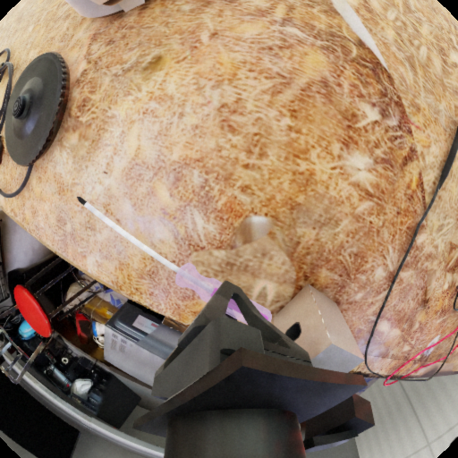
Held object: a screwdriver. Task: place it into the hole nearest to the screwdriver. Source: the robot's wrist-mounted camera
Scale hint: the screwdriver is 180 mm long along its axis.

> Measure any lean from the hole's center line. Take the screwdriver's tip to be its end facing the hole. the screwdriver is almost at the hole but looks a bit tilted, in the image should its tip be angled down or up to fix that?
its tip should be angled down.
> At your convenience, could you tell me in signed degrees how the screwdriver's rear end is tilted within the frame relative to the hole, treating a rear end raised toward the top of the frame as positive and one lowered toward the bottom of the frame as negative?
-1.9°
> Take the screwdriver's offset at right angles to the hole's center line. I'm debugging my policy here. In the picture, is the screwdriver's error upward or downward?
Downward
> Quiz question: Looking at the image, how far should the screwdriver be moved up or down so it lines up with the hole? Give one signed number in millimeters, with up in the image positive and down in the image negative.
+1.7 mm
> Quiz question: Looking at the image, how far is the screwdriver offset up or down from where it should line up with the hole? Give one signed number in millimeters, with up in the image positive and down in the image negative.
-1.7 mm
